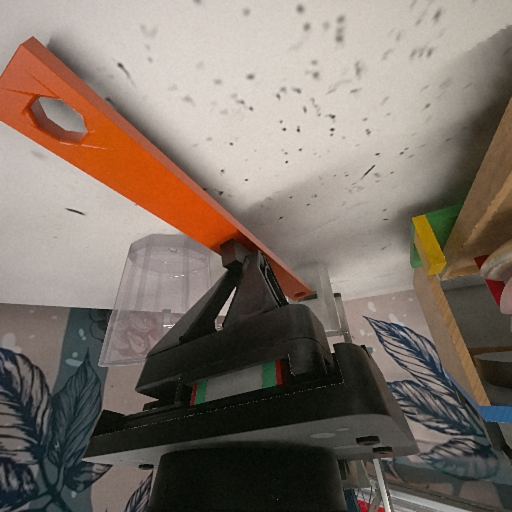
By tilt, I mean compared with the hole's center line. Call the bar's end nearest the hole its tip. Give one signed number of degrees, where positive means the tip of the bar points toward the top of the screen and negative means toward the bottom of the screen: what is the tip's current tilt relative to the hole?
-9
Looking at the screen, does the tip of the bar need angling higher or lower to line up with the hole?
Higher
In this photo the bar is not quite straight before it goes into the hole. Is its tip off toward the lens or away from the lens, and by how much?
Away from the lens, 6°
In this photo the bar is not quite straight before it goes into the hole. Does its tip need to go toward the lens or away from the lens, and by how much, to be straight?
Toward the lens, 6°
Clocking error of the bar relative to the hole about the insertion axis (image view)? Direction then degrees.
CCW 12 deg
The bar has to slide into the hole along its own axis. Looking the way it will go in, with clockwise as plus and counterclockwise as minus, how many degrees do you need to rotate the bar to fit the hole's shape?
+12°
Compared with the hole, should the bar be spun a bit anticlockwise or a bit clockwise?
clockwise
